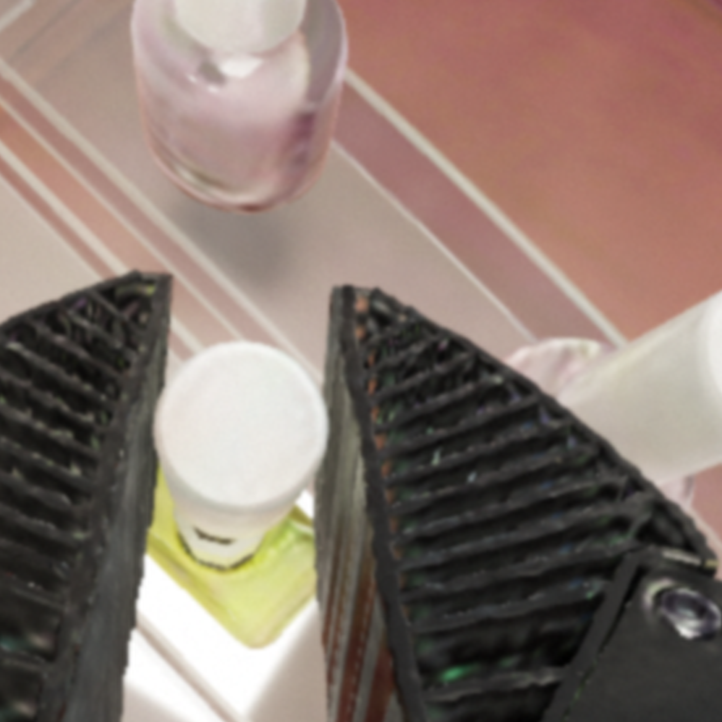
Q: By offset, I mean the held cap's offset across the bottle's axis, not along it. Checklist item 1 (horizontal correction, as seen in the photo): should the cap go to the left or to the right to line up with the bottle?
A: Left

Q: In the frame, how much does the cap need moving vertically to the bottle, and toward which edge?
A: 3.8 mm, toward the bottom edge
